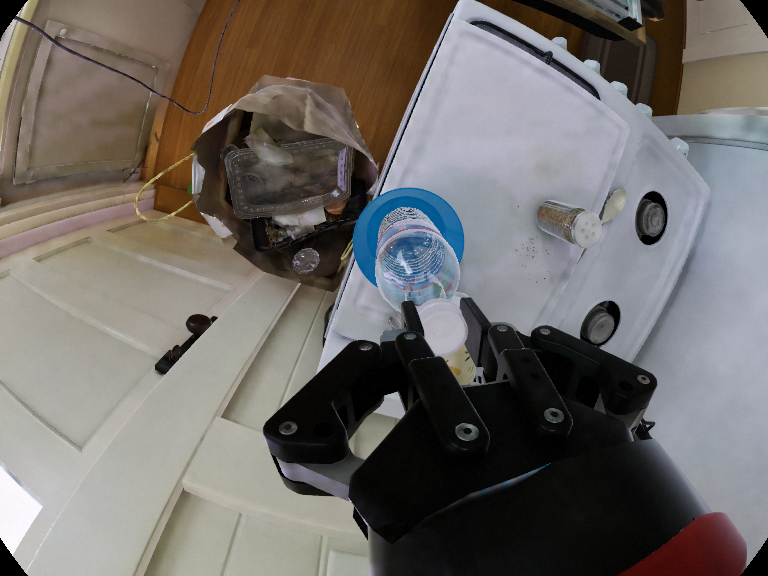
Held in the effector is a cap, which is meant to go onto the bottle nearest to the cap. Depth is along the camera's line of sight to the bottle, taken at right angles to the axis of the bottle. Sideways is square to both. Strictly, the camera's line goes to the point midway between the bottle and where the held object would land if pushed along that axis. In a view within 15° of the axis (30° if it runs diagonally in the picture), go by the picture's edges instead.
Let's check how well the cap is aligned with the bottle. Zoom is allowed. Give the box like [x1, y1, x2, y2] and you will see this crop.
[370, 270, 470, 370]
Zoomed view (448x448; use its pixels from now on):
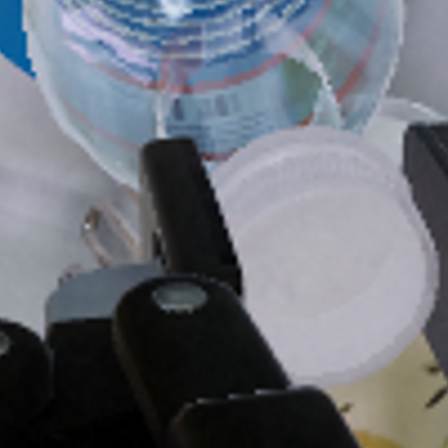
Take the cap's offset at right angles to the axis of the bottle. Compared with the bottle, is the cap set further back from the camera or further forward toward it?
Further back
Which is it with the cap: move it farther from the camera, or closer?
Move it closer to the camera, 5 mm.
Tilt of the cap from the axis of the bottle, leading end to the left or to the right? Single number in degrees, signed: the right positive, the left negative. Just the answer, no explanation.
-1.7
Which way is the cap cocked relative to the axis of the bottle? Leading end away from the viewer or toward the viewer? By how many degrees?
0.0°
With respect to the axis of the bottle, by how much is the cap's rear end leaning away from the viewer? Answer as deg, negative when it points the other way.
0.0
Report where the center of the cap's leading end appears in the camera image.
[301, 234]
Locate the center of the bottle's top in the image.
[252, 136]
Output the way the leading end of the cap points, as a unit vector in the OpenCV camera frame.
[-0.04, -0.36, 0.93]
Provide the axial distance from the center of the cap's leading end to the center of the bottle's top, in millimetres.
21
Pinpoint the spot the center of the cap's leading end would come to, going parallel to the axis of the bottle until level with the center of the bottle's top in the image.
[277, 163]
